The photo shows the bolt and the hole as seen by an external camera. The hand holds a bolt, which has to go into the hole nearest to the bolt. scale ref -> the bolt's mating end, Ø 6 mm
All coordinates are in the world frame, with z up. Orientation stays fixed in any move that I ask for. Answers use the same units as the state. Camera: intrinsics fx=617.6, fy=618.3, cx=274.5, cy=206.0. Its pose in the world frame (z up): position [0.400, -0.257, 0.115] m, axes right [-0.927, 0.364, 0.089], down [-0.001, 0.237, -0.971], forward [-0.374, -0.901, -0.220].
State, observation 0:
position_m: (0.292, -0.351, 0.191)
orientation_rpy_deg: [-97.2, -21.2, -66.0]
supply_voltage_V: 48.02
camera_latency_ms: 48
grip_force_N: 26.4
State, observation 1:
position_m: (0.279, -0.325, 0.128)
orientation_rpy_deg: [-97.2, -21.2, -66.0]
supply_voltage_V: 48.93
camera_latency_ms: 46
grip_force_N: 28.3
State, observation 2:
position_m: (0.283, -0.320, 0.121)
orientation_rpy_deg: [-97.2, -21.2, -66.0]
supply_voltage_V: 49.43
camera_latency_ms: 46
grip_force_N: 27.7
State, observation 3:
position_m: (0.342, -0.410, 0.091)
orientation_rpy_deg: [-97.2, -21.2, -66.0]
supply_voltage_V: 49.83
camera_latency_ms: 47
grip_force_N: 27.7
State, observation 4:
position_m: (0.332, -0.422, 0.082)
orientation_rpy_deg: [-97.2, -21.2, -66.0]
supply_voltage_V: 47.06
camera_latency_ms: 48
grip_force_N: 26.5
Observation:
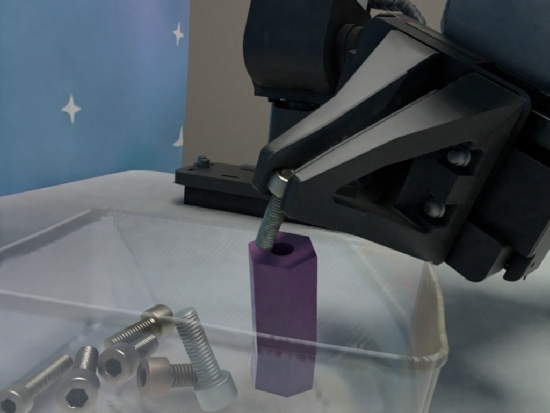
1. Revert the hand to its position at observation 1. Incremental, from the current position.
(-0.053, 0.097, 0.046)
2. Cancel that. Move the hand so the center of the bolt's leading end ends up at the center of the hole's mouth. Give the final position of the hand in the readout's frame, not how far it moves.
(0.323, -0.427, 0.079)
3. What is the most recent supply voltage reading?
47.06 V
